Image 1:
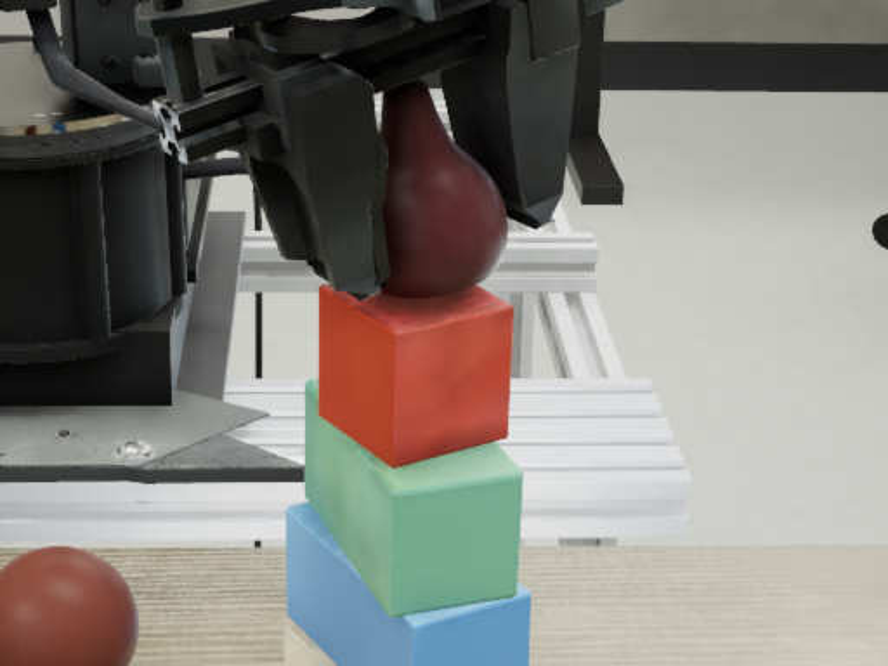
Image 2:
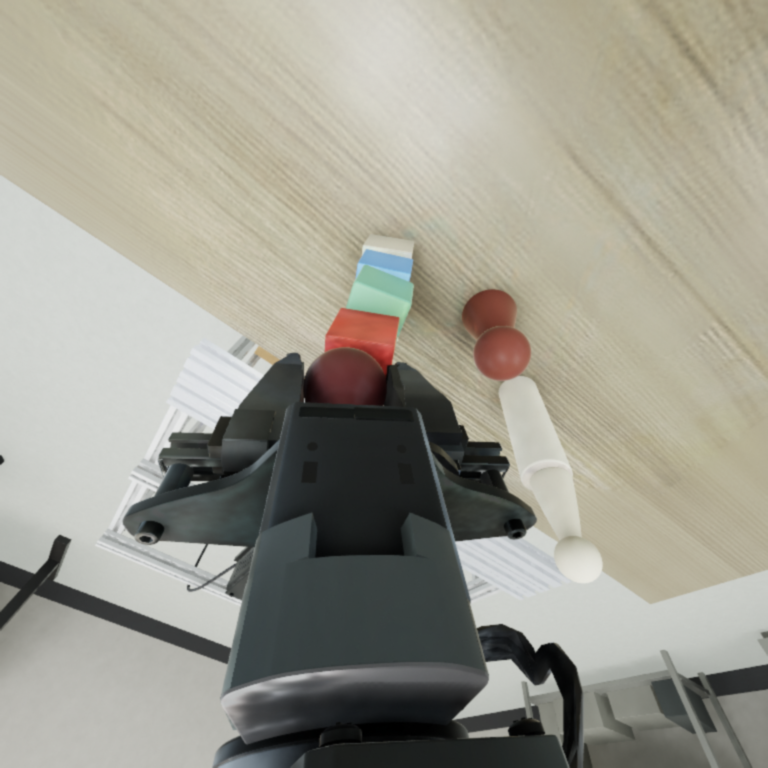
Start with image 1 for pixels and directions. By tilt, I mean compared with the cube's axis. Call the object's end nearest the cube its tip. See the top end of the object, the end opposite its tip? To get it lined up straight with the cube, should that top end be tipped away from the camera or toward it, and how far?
Away from the camera, 6 degrees.
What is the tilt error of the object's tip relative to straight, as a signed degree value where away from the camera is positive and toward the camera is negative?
+6°
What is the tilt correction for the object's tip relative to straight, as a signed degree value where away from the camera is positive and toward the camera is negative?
-6°
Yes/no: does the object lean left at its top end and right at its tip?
yes
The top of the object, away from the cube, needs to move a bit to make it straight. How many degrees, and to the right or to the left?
9° to the right
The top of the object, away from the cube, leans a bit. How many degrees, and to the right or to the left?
9° to the left
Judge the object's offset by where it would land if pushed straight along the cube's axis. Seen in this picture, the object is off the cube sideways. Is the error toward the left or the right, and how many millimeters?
Toward the right, 3.0 mm
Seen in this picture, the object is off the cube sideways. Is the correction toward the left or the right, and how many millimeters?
Toward the left, 3.0 mm
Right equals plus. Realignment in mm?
-3.0 mm
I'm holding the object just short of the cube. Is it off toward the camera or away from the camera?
It's off away from the camera.
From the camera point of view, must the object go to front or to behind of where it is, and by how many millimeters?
To front, 2.1 mm
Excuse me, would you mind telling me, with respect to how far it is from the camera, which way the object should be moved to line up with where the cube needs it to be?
Nearer the camera
